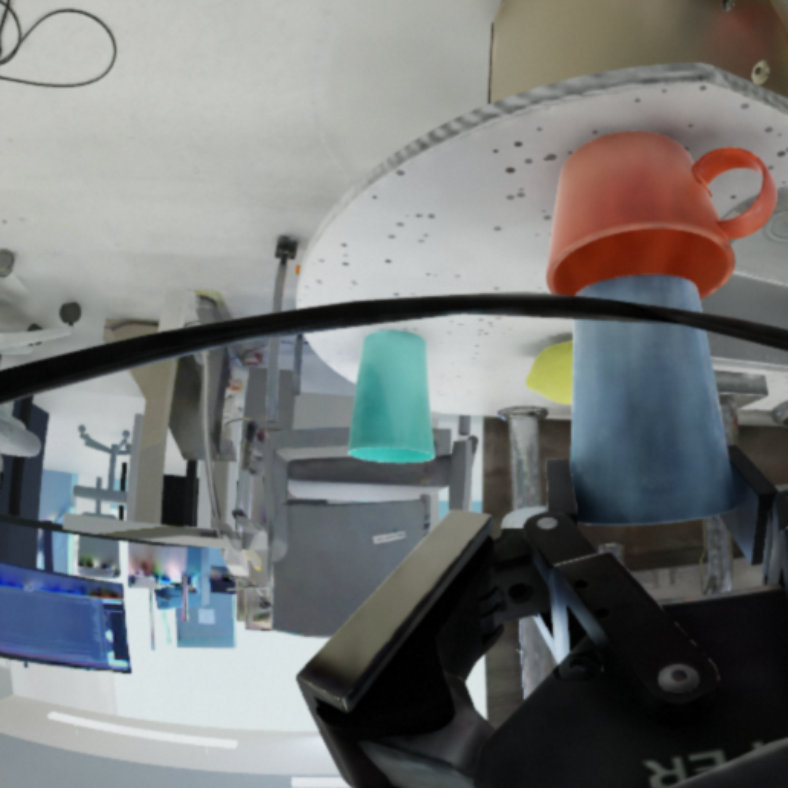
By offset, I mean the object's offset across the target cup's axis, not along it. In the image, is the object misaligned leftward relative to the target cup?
Yes

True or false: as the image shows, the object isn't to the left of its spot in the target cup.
False

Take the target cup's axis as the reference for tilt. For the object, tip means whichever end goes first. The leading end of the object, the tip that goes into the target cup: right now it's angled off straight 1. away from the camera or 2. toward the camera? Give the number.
2

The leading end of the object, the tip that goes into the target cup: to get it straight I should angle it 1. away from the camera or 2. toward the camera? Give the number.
1

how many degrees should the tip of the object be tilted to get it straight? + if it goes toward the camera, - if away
-10°
